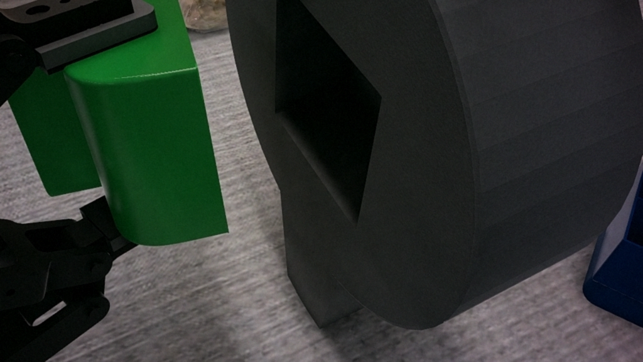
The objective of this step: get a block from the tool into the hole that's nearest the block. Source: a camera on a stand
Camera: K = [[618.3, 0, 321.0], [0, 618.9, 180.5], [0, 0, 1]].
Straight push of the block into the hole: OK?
No. Swing the block's tail end 7.2° toward the bottom of the picture and 10.6° to the near side, pivoting on its leading end. Twist it 13.3° clockwise, as seen from its tail end. Move the block 12.4 mm toward the bottom of the picture and 16.3 mm to the near side. Then push it straight in.
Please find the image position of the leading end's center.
x=200, y=106
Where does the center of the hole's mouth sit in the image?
x=318, y=106
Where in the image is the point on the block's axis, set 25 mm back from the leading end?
x=126, y=120
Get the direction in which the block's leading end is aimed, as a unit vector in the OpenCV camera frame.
[0.96, -0.21, 0.19]
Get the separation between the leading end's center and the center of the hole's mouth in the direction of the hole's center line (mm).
34.7 mm
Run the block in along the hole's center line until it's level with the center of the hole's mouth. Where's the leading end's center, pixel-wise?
x=290, y=78
